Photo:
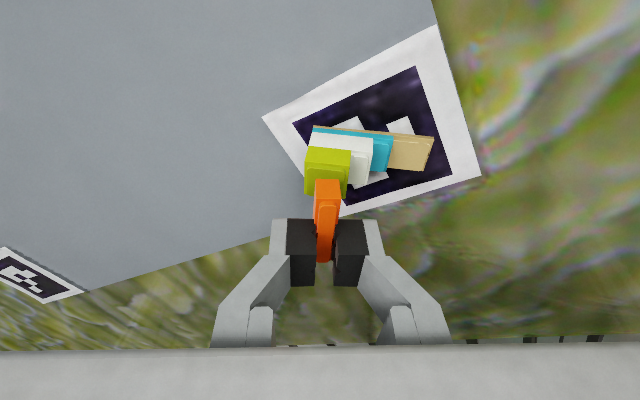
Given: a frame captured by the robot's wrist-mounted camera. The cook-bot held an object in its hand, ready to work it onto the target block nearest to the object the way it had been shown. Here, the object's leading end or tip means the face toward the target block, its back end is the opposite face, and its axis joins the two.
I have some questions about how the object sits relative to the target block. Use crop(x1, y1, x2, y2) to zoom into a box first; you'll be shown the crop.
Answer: crop(260, 150, 370, 260)
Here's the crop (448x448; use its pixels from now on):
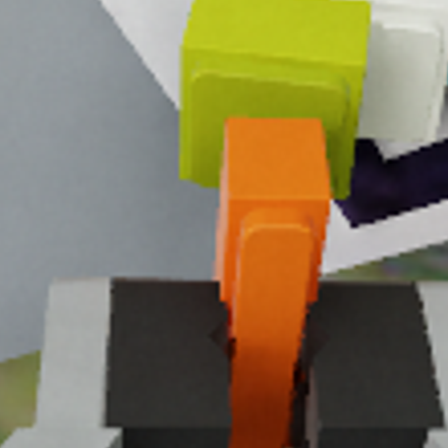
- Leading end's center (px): (259, 255)
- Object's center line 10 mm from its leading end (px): (264, 341)
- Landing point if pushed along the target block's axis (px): (266, 213)
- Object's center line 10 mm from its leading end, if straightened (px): (244, 340)
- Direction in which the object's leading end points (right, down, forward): [-0.04, -0.68, 0.73]
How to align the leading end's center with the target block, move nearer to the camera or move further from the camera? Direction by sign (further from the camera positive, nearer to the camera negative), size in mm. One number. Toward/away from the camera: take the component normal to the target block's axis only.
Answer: -8.9
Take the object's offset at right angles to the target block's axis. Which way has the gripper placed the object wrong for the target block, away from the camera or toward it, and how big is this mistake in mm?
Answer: Away from the camera, 8.9 mm.
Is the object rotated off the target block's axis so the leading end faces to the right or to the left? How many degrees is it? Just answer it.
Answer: 9 degrees left
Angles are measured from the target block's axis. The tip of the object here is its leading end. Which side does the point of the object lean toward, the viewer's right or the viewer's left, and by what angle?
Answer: The viewer's left, 9°
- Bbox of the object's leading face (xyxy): [207, 115, 322, 369]
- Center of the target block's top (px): (265, 140)
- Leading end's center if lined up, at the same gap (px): (257, 181)
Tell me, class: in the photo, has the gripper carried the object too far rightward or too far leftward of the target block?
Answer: It has carried it too far rightward.
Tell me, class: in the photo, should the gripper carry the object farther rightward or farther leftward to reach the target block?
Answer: It should carry it farther leftward.
